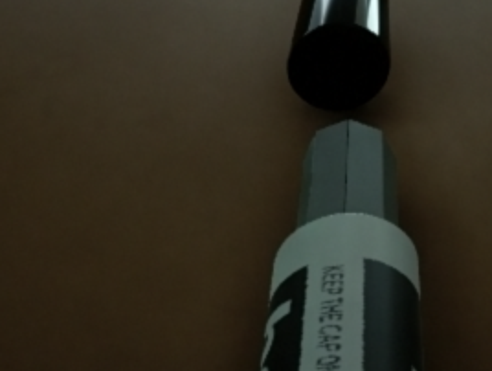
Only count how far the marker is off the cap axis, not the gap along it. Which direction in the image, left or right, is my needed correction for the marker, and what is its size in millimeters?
Left, 3 mm
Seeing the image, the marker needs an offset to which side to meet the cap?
The left
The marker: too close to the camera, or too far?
Too far
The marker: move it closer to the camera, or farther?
Closer
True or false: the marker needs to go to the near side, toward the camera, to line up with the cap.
True
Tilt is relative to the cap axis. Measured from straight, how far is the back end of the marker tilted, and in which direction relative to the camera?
5°, toward the camera
